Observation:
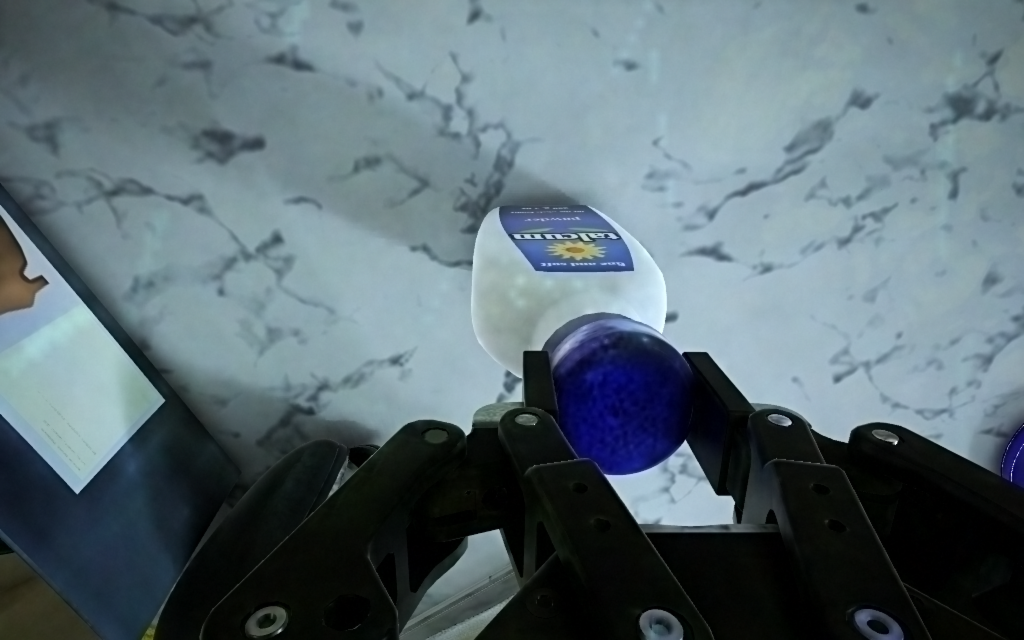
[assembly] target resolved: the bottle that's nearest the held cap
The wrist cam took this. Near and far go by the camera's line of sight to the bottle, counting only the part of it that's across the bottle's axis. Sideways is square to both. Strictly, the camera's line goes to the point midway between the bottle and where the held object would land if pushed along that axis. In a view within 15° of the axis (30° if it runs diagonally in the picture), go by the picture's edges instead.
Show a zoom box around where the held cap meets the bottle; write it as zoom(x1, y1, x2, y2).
zoom(470, 260, 760, 550)
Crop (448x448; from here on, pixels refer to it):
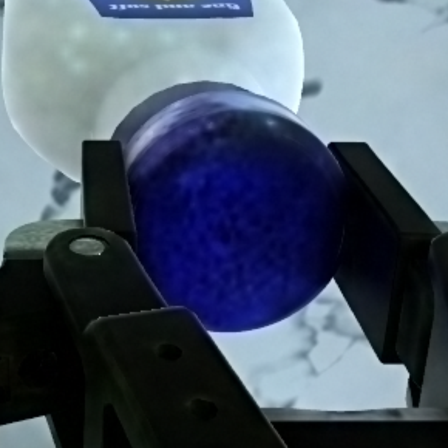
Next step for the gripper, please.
Tilt the held cap's tail end 8° away from the camera, pivoting on its leading end. Shift the held cap 2 mm left and 2 mm towards the camera. Then guide it straight on.
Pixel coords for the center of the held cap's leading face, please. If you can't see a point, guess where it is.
(219, 195)
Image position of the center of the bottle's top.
(196, 170)
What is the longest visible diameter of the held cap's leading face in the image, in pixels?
223
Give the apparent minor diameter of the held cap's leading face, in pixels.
201
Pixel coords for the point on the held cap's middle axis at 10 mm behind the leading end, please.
(230, 216)
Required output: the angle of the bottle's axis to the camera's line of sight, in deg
29
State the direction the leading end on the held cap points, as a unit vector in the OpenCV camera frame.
[-0.02, -0.26, 0.97]
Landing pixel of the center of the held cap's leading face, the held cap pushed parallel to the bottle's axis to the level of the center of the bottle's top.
(210, 176)
